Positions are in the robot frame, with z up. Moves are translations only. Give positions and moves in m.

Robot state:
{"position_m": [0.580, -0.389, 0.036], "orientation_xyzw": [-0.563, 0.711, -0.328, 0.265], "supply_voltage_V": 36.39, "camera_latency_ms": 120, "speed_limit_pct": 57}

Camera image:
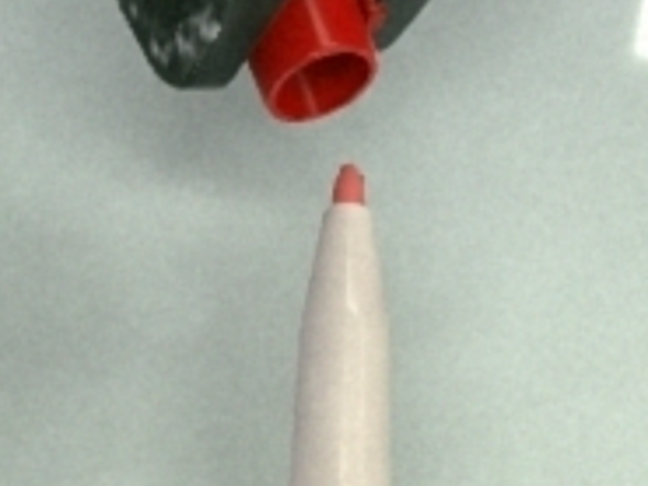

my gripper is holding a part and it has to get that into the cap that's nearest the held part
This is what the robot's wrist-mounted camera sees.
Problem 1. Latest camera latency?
120 ms
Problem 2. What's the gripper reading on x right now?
0.580
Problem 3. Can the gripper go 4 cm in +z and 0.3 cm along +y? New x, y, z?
[0.580, -0.386, 0.076]
